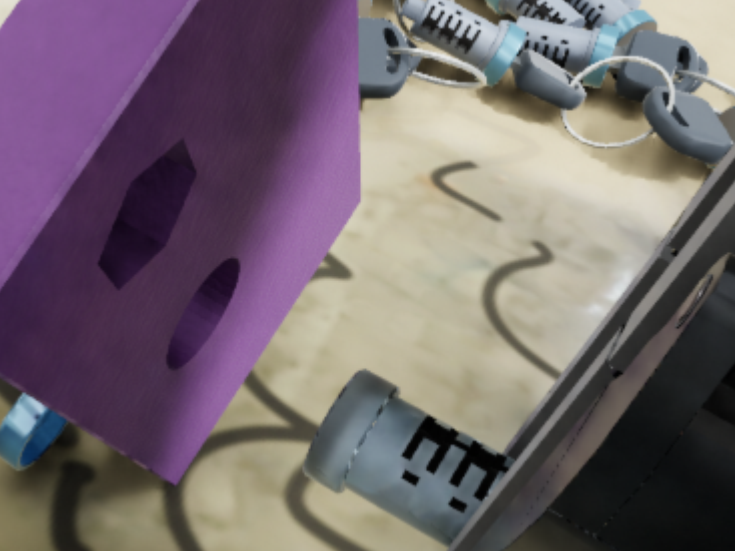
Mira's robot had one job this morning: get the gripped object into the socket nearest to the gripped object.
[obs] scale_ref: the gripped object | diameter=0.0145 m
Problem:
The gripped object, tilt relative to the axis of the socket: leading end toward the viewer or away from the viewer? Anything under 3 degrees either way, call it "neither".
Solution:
neither
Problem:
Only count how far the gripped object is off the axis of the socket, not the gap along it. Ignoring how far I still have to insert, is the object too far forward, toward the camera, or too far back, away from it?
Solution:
It's too far forward.
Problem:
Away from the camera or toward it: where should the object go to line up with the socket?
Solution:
Away from it
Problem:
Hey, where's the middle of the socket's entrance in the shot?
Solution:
(204, 314)
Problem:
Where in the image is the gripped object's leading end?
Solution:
(333, 420)
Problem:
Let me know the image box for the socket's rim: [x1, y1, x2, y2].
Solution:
[166, 257, 239, 369]
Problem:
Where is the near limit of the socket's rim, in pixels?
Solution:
(188, 304)
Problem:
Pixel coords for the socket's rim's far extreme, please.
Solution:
(218, 323)
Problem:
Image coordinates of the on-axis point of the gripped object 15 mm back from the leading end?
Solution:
(448, 485)
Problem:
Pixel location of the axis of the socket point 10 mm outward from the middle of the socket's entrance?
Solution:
(266, 352)
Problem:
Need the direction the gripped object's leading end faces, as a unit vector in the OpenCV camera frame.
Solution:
[-0.82, -0.47, 0.33]
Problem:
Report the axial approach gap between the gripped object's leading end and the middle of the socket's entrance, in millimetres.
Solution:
23.1 mm
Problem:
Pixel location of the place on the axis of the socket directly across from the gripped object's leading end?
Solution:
(353, 403)
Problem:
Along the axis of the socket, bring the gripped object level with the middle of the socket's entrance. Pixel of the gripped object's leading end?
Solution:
(174, 324)
